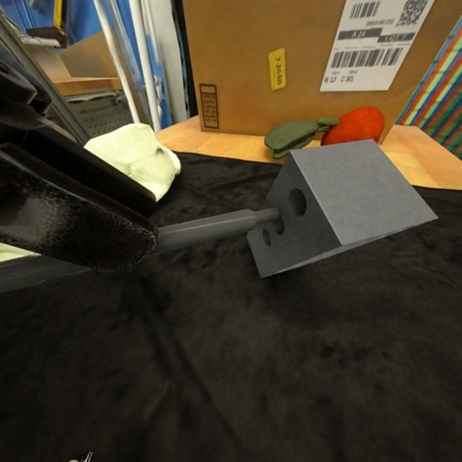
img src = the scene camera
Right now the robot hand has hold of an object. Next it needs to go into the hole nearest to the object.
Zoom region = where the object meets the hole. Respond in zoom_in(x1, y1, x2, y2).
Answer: zoom_in(210, 170, 310, 270)
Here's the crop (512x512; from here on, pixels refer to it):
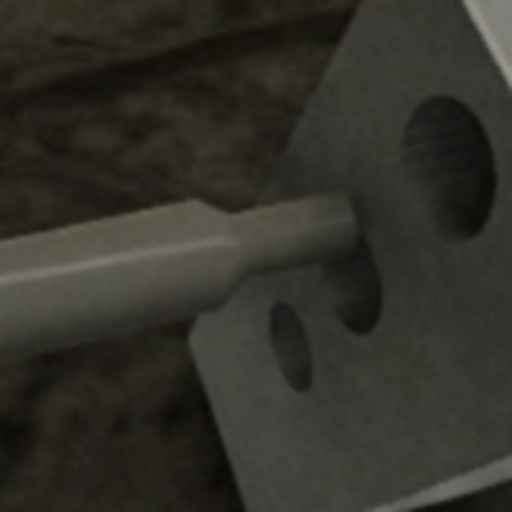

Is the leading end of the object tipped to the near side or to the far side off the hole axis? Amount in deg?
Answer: Near side, 1 deg

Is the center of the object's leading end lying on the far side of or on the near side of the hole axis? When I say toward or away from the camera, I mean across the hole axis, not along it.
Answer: Near side

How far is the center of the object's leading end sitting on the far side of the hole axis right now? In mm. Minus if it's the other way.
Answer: -3.5

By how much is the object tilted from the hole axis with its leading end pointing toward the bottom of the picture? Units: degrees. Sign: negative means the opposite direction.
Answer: 0

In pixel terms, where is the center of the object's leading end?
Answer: [340, 224]

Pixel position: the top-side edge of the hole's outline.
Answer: [336, 222]

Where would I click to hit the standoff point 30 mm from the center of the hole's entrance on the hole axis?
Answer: [43, 350]

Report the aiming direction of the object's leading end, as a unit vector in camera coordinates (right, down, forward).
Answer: [0.96, -0.23, 0.17]

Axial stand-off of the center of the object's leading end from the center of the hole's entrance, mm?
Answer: 1.5 mm

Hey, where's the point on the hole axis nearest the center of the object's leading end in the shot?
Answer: [335, 282]

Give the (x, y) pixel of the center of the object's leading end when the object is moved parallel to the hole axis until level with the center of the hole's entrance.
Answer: [355, 221]
